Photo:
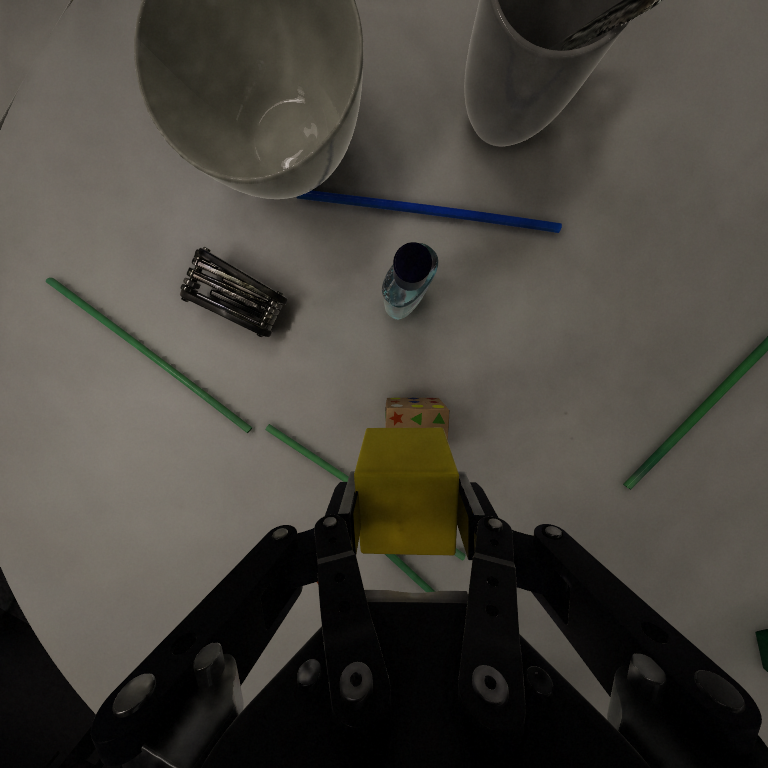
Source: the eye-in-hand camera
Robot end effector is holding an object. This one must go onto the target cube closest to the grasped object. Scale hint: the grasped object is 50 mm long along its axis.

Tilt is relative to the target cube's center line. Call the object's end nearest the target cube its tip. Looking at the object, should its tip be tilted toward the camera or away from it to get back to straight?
away

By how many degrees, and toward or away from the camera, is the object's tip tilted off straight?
10 degrees, toward the camera.

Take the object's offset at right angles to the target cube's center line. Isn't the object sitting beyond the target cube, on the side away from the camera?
No

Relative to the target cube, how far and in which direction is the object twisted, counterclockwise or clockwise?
It's twisted 3° counterclockwise.

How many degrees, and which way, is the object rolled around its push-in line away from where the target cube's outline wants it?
3° counterclockwise.

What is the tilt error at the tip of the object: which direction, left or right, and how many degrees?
Right, 3°

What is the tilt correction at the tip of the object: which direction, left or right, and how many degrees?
Left, 3°

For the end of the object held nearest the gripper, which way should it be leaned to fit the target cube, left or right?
right

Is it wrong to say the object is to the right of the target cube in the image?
Yes

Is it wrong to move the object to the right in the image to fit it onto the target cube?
No

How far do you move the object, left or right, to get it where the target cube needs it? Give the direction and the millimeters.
11.2 mm right
